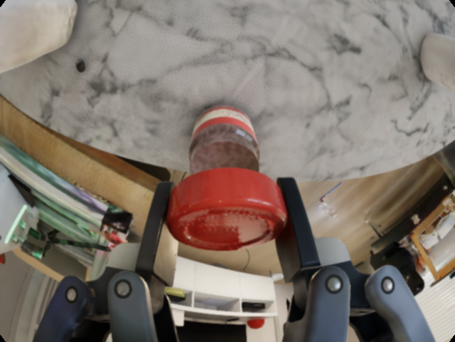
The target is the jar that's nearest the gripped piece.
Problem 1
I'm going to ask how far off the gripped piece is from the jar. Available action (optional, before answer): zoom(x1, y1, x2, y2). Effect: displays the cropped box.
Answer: zoom(70, 70, 310, 310)
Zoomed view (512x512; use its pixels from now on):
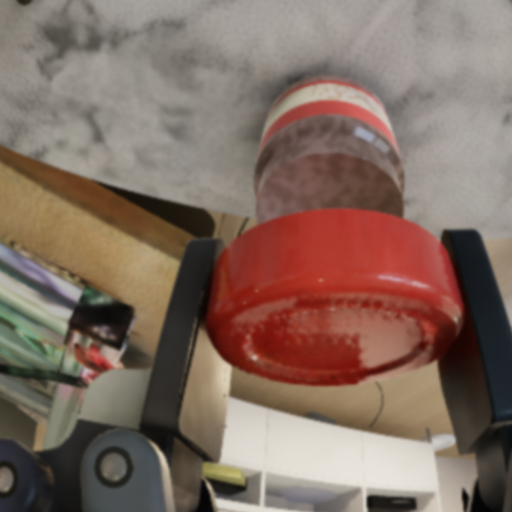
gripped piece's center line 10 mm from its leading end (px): (335,336)
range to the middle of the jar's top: 10.9 cm
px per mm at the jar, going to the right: 3.8
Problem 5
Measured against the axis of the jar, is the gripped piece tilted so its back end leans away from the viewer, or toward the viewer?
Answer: away
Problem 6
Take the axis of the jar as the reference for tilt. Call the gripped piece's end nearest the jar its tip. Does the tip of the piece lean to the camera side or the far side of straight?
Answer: It leans to the camera side, by 10°.
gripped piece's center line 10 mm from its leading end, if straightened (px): (334,331)
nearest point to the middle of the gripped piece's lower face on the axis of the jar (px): (331,324)
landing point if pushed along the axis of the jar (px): (330,180)
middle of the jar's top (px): (330,217)
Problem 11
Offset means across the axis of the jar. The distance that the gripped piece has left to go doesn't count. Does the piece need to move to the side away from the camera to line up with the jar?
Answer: Yes
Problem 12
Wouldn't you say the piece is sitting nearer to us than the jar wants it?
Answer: Yes
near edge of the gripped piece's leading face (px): (332,207)
